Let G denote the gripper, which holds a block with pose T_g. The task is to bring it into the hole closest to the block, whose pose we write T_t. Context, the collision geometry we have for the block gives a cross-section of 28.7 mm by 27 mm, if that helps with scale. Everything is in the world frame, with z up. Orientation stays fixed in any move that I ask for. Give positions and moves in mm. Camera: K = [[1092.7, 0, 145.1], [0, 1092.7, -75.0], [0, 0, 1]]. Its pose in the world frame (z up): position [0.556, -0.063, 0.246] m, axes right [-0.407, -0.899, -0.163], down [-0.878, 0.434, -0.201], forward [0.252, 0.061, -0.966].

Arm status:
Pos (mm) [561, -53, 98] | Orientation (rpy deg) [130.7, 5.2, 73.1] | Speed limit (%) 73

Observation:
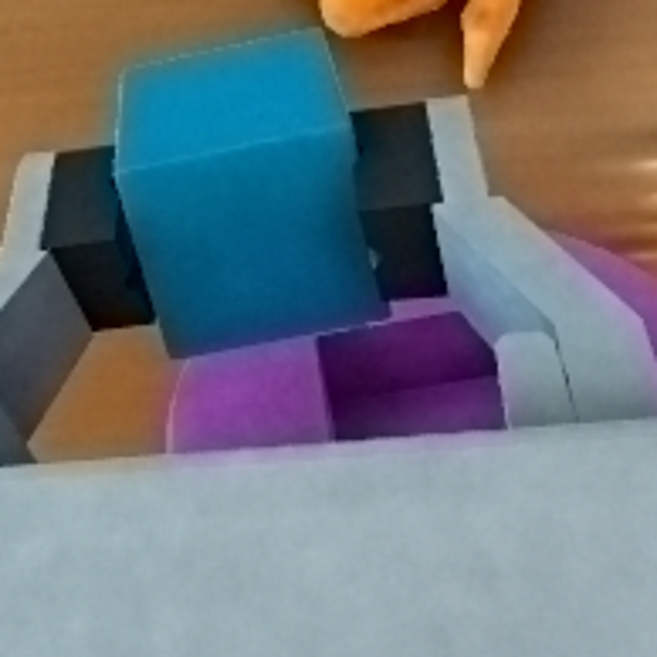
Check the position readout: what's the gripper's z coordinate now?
98 mm
